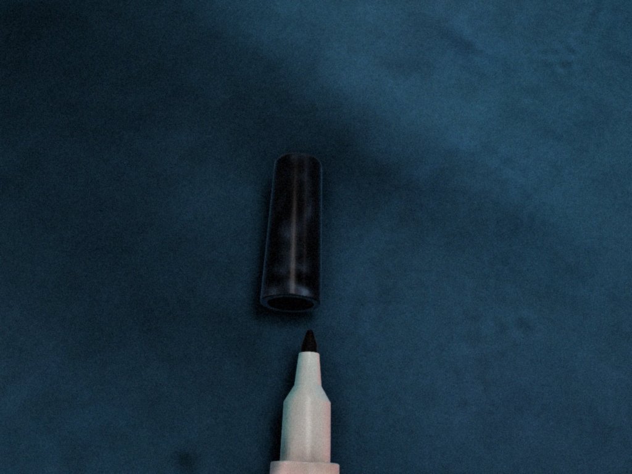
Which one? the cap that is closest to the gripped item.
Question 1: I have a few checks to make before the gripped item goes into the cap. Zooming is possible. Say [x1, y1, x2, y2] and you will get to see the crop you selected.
[210, 264, 420, 474]
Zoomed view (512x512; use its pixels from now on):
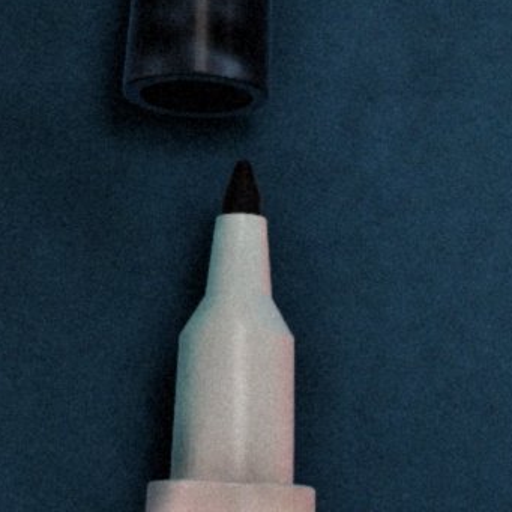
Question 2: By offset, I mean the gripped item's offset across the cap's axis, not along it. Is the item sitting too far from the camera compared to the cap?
No
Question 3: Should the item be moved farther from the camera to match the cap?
Yes
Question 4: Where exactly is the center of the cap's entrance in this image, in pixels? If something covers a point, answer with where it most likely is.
(196, 97)
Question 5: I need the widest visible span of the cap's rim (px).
113
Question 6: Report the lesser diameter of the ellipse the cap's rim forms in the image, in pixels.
33
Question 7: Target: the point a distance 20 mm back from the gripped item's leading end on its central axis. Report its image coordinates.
(236, 358)
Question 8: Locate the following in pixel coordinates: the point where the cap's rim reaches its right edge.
(252, 99)
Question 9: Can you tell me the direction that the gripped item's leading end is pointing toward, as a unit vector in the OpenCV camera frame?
[0.03, -0.92, 0.39]
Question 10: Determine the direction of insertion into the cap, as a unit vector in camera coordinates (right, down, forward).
[0.04, -0.92, 0.39]
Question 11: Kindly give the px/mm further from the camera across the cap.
2.6
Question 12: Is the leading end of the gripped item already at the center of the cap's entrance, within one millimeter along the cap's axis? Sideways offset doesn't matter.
No
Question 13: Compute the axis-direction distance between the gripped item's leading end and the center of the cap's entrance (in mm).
8.1
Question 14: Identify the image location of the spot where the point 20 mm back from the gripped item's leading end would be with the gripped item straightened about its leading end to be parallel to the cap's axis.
(235, 358)
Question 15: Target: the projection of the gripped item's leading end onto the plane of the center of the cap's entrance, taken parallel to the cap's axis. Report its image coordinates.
(246, 88)
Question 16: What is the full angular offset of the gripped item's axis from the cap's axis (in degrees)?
0
